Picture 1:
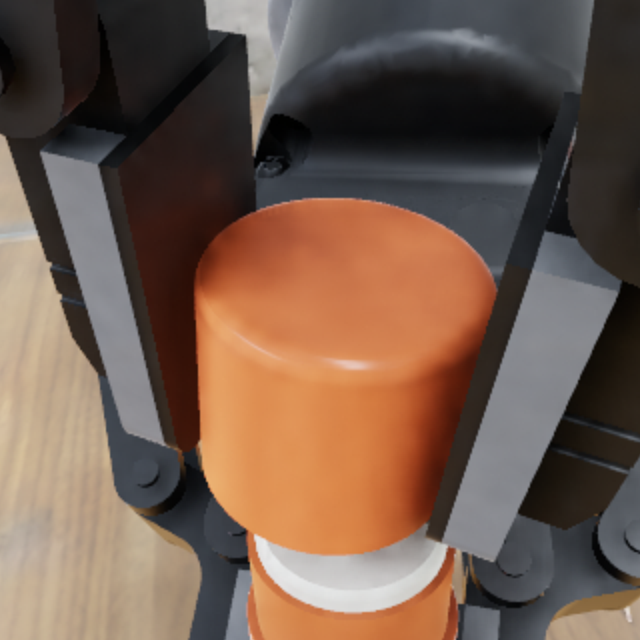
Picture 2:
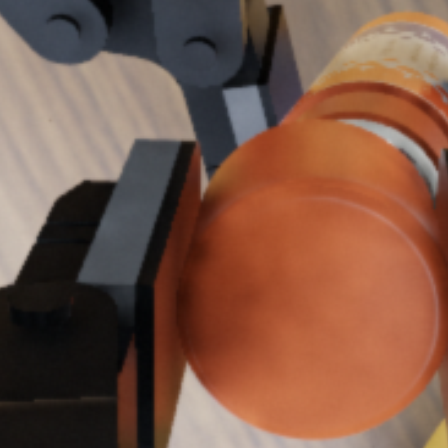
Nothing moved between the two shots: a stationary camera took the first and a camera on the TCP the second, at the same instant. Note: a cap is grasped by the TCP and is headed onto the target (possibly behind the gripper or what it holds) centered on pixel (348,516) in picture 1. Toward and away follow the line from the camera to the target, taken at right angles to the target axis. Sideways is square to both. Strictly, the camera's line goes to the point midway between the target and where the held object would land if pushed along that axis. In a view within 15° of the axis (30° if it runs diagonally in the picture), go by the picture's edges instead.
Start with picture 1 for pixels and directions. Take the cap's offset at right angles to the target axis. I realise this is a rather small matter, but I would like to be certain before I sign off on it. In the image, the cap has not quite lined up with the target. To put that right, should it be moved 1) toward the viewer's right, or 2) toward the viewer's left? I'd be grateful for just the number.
1

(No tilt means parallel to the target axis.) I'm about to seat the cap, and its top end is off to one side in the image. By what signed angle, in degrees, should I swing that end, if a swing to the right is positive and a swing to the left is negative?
-6°

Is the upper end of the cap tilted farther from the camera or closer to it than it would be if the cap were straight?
closer

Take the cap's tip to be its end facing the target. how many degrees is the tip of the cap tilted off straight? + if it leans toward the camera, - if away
-5°

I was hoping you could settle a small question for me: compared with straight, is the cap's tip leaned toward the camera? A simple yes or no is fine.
No

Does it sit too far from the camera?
Yes.

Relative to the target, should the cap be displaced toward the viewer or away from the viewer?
Toward the viewer

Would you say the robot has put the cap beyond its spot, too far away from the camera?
Yes
